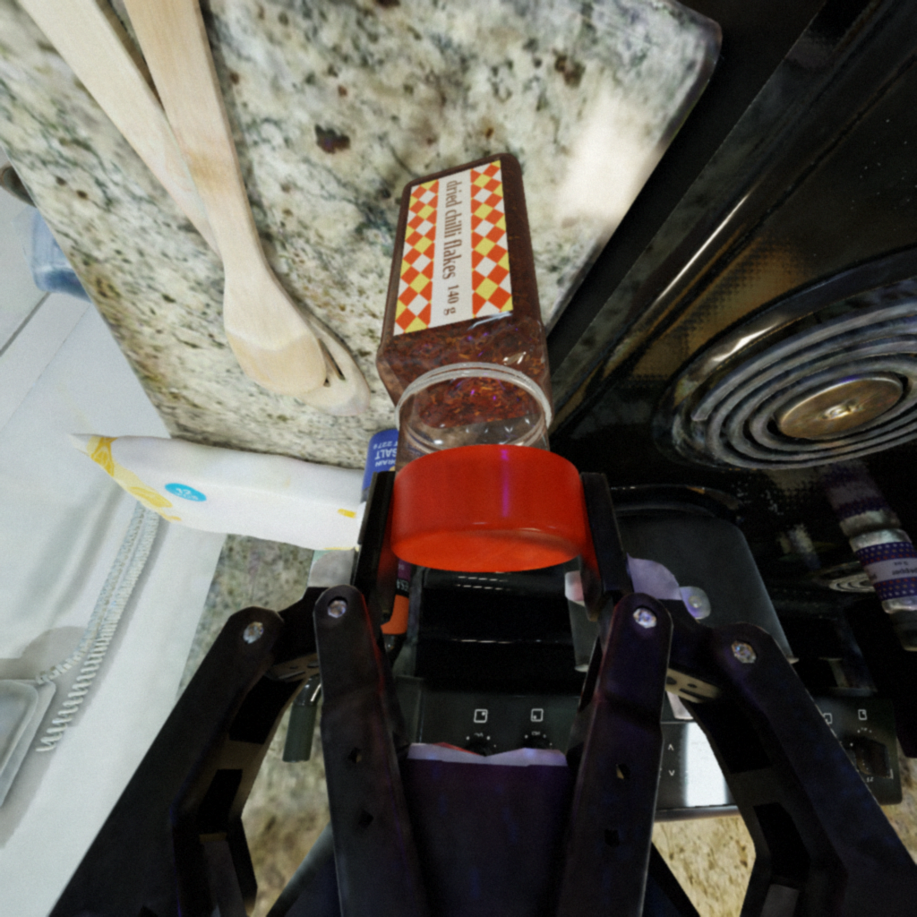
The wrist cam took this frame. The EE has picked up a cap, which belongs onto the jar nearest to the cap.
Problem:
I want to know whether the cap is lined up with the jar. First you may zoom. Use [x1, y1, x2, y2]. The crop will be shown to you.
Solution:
[250, 270, 640, 660]
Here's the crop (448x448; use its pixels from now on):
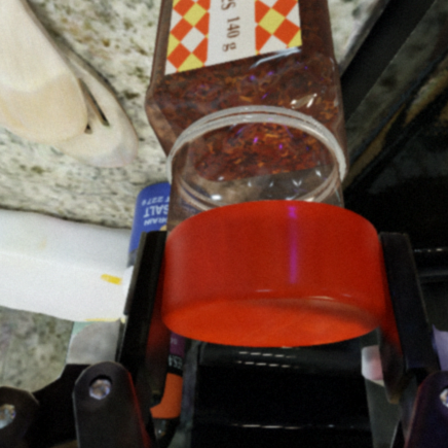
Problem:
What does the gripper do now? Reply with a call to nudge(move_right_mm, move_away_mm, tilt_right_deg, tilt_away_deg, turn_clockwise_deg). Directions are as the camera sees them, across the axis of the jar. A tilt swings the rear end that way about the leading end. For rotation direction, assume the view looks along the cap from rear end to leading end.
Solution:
nudge(-4.0, 2.5, 0, -4, 0)
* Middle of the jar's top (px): (255, 236)
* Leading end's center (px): (270, 246)
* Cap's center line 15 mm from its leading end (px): (271, 300)
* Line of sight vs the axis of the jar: 62°
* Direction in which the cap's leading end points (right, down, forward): [0.01, -0.90, 0.44]
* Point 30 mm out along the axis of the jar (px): (257, 343)
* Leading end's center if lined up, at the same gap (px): (256, 250)
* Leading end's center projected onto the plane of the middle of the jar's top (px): (270, 232)
